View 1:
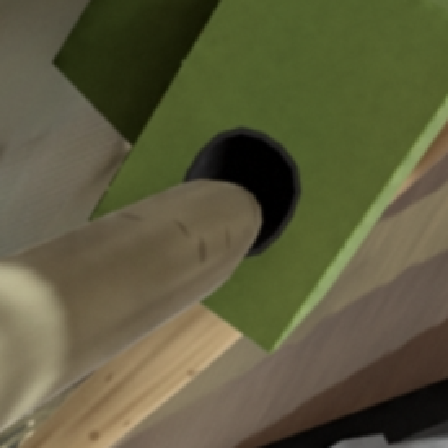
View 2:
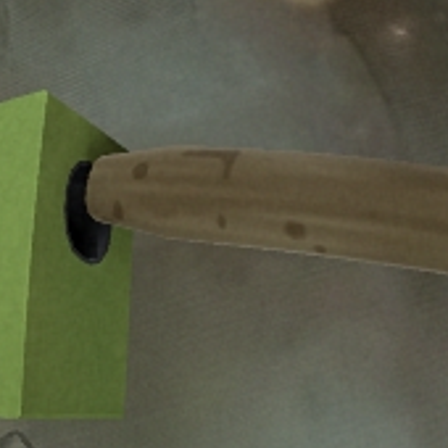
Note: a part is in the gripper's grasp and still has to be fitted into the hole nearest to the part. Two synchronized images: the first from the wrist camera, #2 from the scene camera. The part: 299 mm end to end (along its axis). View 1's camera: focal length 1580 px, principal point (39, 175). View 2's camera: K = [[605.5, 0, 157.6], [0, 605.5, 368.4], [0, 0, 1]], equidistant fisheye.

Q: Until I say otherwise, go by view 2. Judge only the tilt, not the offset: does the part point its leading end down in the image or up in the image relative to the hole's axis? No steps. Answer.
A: Up

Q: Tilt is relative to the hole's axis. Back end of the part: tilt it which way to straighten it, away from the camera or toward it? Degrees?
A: Away from the camera, 3°

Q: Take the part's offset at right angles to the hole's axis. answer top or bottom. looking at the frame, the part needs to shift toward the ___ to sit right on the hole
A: bottom

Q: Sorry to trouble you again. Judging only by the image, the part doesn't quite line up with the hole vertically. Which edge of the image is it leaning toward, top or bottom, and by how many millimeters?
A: Top, 5.2 mm
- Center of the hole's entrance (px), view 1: (239, 194)
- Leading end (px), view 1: (223, 224)
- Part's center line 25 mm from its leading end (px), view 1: (185, 245)
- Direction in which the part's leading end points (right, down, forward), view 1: [0.36, -0.11, 0.93]
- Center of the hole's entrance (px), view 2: (89, 212)
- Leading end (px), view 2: (102, 188)
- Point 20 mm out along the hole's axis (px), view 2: (165, 202)
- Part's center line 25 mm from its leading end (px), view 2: (198, 192)
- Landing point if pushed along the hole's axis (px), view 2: (89, 190)
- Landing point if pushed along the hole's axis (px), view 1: (229, 218)

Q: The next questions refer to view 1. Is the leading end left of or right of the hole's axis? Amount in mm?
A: 1.6 mm left

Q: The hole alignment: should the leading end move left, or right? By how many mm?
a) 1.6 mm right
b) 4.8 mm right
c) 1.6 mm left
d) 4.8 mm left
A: a
